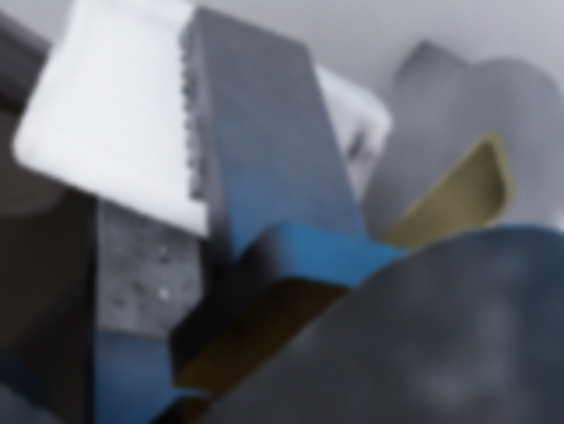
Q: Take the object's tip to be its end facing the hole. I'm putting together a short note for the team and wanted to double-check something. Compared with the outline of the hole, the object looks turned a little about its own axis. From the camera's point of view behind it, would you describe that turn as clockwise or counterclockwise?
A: Counterclockwise

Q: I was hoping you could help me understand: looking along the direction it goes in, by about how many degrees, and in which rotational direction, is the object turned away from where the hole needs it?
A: 26° counterclockwise

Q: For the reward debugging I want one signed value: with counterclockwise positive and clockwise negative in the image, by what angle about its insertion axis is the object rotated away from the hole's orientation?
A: 26°

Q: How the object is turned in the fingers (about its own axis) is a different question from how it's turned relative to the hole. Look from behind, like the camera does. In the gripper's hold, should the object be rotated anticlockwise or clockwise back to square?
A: It should be rotated clockwise by 25 degrees.

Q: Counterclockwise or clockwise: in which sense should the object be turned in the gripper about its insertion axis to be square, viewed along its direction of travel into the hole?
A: Clockwise
